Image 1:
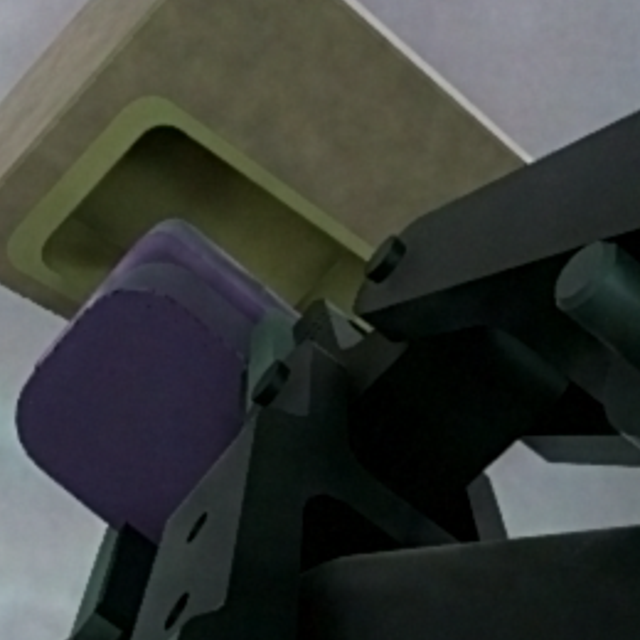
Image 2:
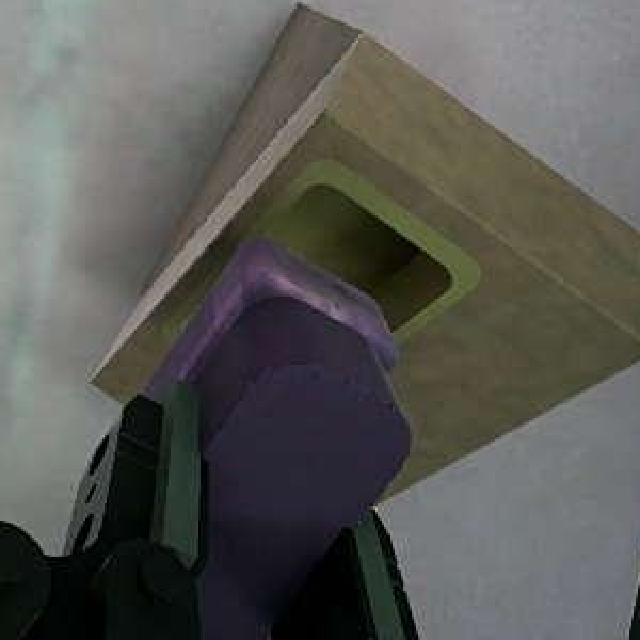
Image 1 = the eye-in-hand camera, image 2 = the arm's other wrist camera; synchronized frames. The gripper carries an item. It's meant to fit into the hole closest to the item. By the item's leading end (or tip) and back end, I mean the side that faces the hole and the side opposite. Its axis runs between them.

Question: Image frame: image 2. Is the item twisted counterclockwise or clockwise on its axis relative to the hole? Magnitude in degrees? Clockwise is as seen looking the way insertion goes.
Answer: 0.8 degrees counterclockwise
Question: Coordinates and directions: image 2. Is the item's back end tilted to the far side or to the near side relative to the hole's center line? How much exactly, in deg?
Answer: 24.0 degrees to the near side
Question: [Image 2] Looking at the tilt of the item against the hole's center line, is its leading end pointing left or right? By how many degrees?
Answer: 17.0 degrees left
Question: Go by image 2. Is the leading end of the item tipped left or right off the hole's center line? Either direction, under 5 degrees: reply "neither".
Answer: Left
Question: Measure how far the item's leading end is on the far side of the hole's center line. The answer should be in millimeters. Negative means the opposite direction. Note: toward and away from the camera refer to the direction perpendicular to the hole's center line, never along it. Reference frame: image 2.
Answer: +2
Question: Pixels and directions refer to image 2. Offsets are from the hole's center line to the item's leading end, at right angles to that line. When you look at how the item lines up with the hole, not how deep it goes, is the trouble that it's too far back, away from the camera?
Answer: Yes
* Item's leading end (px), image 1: (252, 394)
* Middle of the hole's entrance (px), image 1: (231, 274)
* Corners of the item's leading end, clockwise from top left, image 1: (172, 207), (449, 437), (332, 580), (52, 350)
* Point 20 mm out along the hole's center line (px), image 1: (251, 339)
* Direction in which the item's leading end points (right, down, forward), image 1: [-0.02, 0.00, 1.00]
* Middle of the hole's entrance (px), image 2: (302, 307)
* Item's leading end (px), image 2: (234, 386)
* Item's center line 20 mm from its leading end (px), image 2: (241, 450)
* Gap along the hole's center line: 25 mm
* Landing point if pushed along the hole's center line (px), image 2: (269, 301)
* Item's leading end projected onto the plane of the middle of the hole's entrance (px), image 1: (227, 307)
